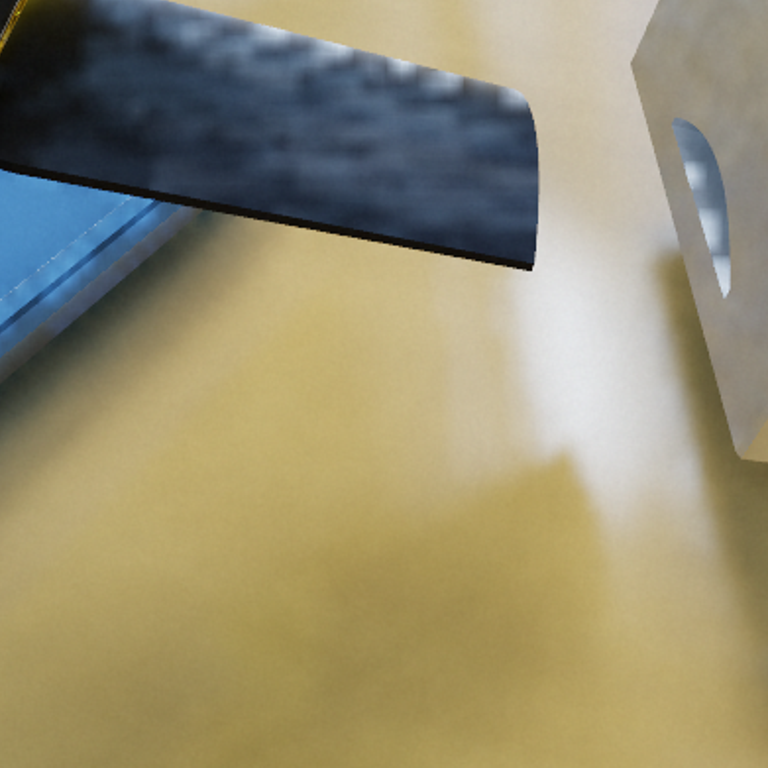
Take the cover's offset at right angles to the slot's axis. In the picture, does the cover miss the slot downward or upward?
It misses downward in the picture.
